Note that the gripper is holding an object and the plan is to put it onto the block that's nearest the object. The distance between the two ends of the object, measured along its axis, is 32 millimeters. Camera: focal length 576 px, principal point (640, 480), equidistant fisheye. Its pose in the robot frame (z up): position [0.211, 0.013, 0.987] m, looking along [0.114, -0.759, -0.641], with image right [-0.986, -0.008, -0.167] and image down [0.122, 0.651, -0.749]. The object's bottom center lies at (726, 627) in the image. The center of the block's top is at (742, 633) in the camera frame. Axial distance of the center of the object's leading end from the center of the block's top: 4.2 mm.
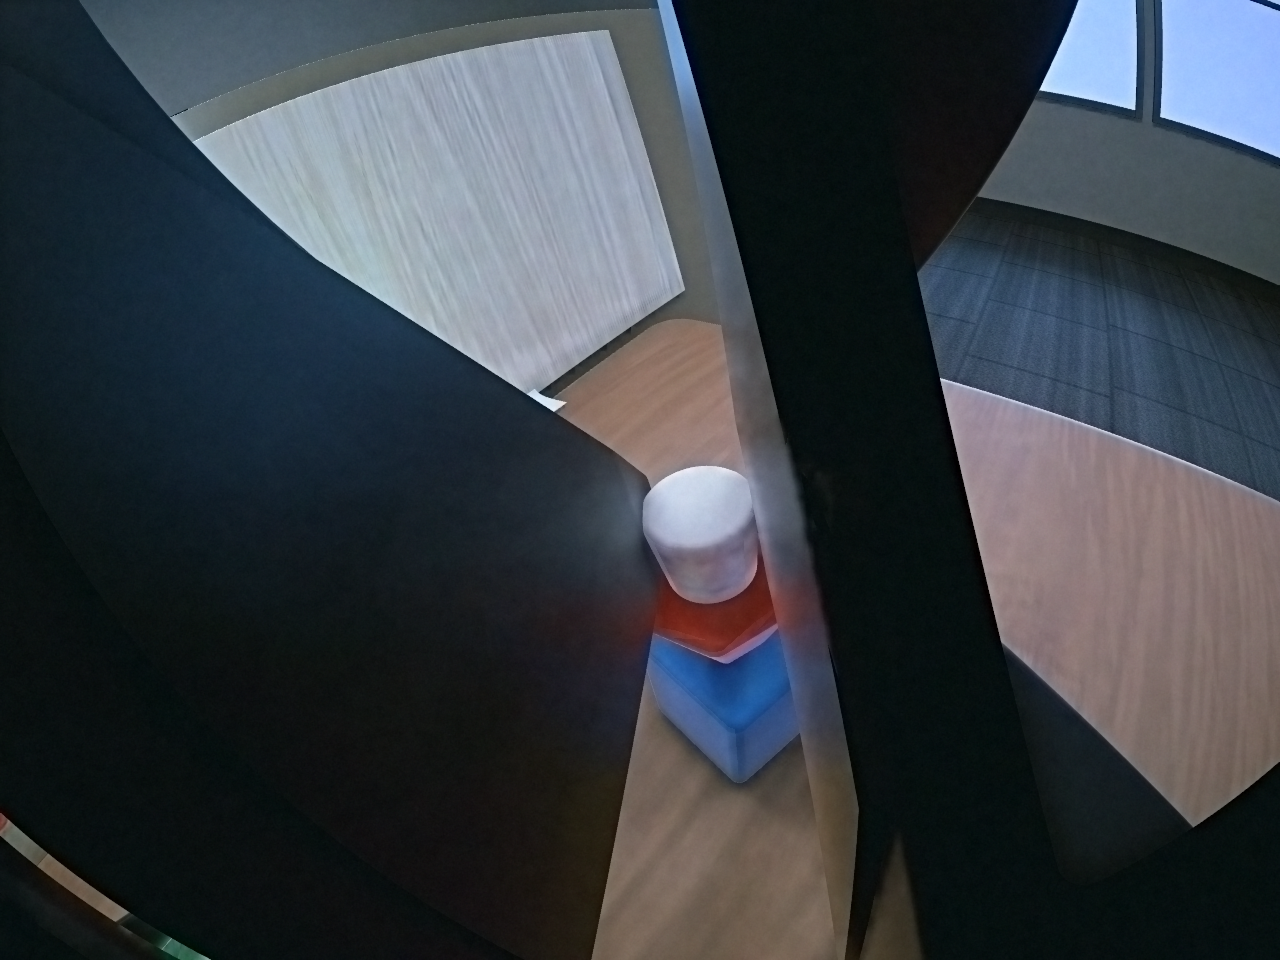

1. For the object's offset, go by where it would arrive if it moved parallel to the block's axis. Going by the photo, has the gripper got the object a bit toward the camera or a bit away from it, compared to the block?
A bit toward the camera, 1.4 mm.
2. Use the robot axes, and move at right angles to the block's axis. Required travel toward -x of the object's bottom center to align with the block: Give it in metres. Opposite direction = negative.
0.0029
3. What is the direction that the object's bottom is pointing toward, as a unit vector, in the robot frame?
[-0.07, -0.01, -1.00]
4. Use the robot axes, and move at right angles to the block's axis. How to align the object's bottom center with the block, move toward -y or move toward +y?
-y
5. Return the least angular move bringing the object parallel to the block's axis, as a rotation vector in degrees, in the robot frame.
[0, -4, 0]
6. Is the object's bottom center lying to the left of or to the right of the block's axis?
left
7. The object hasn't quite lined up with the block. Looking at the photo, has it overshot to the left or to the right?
It has overshot to the left.
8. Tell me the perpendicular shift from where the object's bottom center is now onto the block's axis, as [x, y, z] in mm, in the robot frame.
[-2.9, -1.3, 0.0]
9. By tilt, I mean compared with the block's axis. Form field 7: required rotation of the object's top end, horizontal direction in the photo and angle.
Right, 4°
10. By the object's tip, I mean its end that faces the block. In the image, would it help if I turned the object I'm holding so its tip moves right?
No
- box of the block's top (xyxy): [633, 550, 851, 734]
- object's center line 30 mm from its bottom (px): (699, 513)
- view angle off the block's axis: 34°
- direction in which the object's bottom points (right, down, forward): [0.24, 0.73, 0.63]
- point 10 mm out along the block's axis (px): (740, 601)
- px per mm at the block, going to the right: 5.3
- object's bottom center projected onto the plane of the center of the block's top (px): (727, 640)
